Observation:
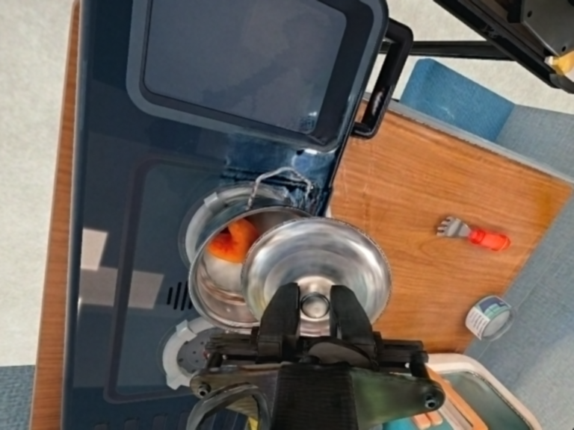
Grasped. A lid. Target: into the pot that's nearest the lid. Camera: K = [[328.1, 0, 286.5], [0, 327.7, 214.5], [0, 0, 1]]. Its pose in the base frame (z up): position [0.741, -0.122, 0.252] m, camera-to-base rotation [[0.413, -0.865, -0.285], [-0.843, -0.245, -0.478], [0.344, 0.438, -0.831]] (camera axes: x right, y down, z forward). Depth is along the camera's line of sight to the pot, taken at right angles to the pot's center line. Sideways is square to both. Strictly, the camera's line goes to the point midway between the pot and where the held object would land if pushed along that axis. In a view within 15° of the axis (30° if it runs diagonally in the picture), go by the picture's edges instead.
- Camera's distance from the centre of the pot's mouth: 22.3 cm
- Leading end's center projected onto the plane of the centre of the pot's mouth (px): (302, 265)
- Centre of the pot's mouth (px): (266, 274)
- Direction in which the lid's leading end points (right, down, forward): [0.08, -0.37, 0.92]
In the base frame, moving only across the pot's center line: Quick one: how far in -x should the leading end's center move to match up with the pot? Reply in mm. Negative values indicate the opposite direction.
12
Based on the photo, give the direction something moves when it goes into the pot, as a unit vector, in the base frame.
[0.00, 0.00, -1.00]
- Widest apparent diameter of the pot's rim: 148 px
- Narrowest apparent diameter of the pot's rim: 113 px
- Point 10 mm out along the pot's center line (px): (271, 283)
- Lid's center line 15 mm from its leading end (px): (315, 298)
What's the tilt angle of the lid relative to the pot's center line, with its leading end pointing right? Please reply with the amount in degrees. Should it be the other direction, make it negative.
20
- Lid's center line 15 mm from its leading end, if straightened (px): (325, 299)
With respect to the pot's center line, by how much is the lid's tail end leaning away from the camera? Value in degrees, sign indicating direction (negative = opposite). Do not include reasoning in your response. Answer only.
-16
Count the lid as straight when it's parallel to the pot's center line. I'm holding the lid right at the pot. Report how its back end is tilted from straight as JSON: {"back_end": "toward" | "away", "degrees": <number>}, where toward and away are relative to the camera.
{"back_end": "toward", "degrees": 16}
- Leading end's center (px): (315, 284)
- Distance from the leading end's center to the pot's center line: 26 mm
